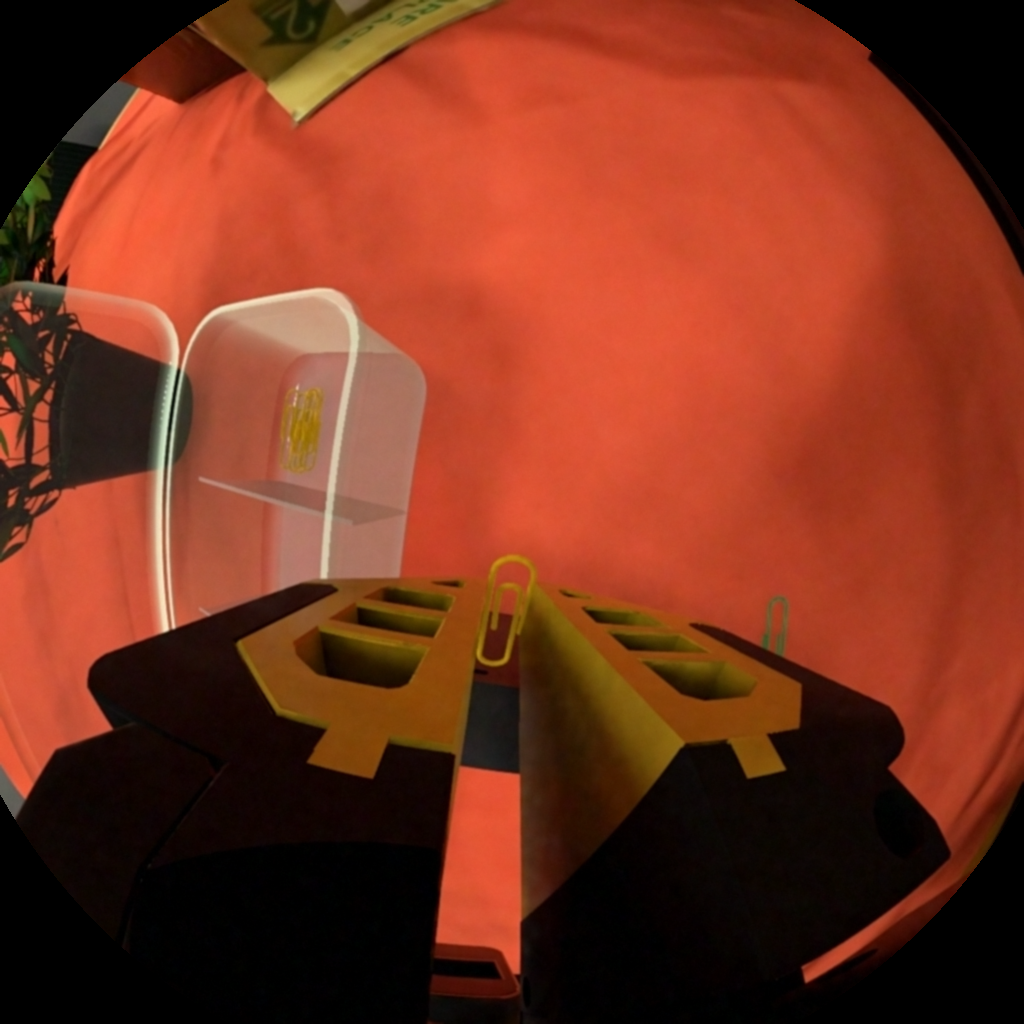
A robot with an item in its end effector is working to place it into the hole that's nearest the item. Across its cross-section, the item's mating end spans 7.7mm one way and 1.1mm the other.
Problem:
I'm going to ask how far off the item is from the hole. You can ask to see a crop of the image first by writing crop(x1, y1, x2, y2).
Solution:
crop(420, 520, 600, 700)
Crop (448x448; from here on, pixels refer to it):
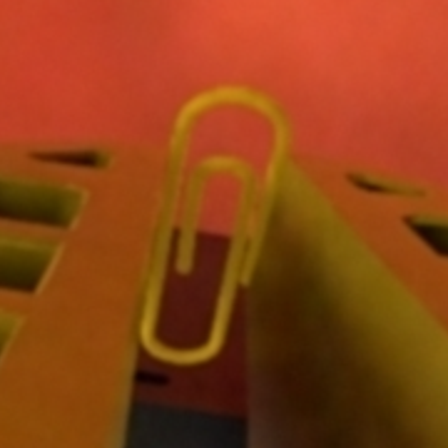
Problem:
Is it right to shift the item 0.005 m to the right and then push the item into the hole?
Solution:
Not yet. That move goes the wrong way. Swing the item's tail end 26 degrees away from the viewer, pivoting on its leading end. Turn it 3 degrees clockwise, as seen from its tail end. Move the item 0.005 m to the left. Then slide it straight in.
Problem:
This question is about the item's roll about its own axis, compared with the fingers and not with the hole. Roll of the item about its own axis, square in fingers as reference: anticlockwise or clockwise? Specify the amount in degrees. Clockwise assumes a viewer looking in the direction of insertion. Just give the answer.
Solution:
1 degree clockwise
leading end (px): (177, 360)
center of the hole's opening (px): (126, 374)
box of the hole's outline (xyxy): [81, 362, 170, 385]
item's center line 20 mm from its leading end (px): (203, 224)
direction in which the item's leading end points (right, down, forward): [-0.14, 0.83, 0.54]
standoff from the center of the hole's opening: 0.003 m
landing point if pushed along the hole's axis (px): (173, 382)
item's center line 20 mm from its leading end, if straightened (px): (209, 169)
